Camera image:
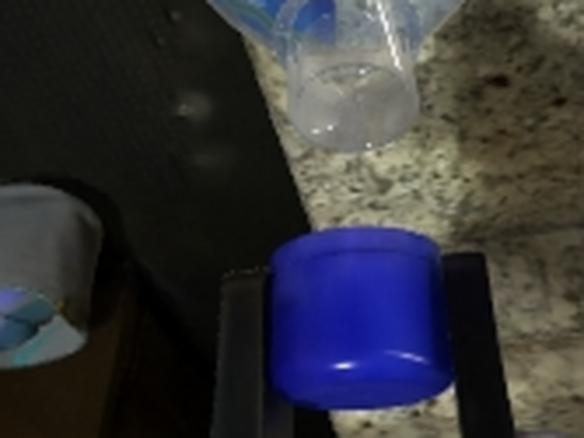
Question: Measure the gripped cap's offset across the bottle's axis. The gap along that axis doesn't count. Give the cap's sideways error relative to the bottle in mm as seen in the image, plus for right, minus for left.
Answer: -2 mm
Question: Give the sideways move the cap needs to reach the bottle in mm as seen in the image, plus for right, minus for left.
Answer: +2 mm
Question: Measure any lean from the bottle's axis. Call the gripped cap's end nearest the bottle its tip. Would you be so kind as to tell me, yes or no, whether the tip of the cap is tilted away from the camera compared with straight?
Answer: No
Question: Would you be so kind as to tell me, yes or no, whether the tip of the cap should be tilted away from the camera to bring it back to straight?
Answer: Yes
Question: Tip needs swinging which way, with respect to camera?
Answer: Away from the camera.
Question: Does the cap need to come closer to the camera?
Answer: Yes.
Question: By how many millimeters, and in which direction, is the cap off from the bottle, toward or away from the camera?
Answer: 14 mm away from the camera
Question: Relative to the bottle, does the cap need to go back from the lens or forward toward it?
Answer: Forward toward the lens, 14 mm.
